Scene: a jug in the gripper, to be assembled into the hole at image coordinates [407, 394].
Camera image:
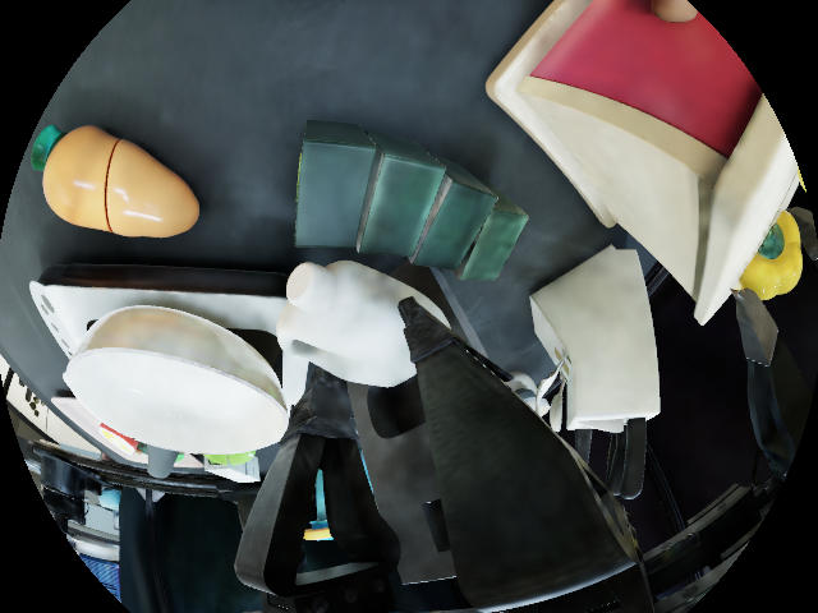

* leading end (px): [408, 345]
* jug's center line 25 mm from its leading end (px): [376, 333]
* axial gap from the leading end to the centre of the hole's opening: 3.4 mm
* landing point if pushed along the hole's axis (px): [413, 347]
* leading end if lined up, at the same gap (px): [403, 392]

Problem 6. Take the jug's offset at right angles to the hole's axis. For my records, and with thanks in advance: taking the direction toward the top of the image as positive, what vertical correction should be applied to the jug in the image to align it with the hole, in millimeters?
-19.9 mm

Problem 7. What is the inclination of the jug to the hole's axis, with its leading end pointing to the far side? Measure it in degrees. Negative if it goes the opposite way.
9

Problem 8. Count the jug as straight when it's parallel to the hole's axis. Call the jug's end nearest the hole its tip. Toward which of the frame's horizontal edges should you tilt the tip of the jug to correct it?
Toward the bottom edge

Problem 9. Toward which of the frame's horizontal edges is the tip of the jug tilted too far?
Toward the top edge

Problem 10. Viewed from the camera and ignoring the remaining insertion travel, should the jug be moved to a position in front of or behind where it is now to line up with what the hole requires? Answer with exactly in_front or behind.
in_front

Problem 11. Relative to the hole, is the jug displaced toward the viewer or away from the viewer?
Away from the viewer
